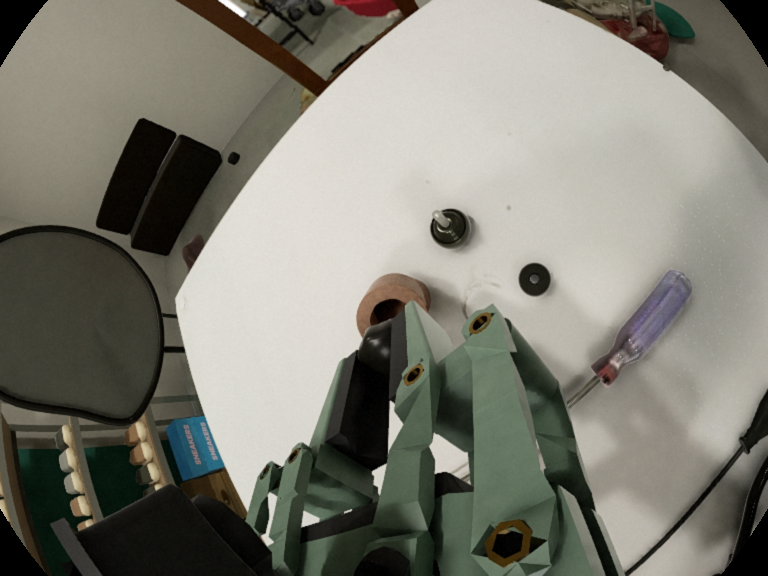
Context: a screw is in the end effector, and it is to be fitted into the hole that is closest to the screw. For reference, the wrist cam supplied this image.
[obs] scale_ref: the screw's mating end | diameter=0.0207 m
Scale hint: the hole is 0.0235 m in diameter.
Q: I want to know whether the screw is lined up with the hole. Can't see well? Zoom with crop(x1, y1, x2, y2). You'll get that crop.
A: crop(340, 270, 440, 370)
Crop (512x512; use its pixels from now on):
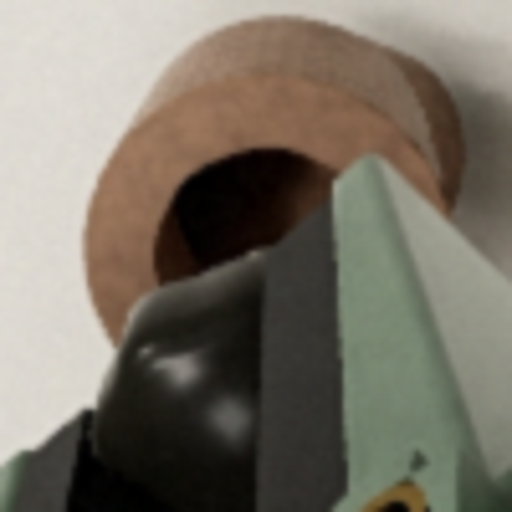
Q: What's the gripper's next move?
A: Swing the screw's back end 8 deg closer to the camera, pivoting on its leading end. Then guide it straight in.
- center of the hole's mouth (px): (267, 259)
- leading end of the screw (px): (268, 273)
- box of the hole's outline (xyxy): [152, 146, 383, 367]
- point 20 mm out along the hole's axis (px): (257, 325)
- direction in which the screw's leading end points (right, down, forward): [0.07, -0.34, 0.94]
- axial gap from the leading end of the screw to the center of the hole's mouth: 4 mm
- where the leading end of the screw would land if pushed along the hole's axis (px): (270, 260)
